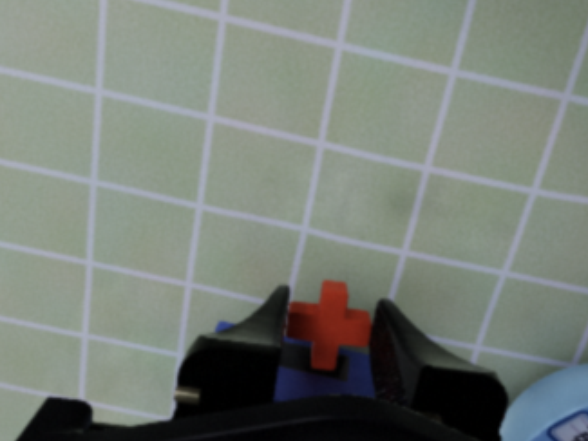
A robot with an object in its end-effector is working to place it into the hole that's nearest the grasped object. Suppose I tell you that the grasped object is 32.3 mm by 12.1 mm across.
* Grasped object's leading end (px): (322, 362)
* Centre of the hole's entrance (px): (305, 358)
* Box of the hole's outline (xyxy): [263, 338, 346, 380]
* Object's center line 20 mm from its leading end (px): (330, 317)
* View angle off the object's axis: 62 degrees
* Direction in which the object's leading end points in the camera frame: [-0.15, 0.95, 0.28]
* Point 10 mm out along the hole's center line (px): (310, 342)
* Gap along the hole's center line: 5 mm
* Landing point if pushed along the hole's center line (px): (320, 370)

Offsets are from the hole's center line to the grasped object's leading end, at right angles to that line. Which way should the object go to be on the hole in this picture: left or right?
left

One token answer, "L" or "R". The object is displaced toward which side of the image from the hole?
R

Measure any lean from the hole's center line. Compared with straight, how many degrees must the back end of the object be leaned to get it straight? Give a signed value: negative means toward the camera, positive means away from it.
-19°

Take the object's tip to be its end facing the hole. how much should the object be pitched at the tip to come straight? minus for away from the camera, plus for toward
-19°

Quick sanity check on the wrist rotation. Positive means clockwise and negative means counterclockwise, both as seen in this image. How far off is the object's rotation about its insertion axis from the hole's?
-3°

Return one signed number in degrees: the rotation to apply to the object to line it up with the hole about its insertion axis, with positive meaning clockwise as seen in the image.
3

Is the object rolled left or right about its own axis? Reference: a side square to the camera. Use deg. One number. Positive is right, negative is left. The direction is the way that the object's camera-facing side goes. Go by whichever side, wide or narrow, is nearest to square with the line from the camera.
+6

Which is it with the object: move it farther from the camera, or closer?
Move it farther from the camera, 4 mm.

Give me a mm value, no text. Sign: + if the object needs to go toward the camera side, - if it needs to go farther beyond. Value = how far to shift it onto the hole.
-4

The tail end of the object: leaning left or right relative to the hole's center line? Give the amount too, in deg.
7 degrees left

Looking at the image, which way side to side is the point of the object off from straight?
Right
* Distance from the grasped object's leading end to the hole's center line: 8 mm
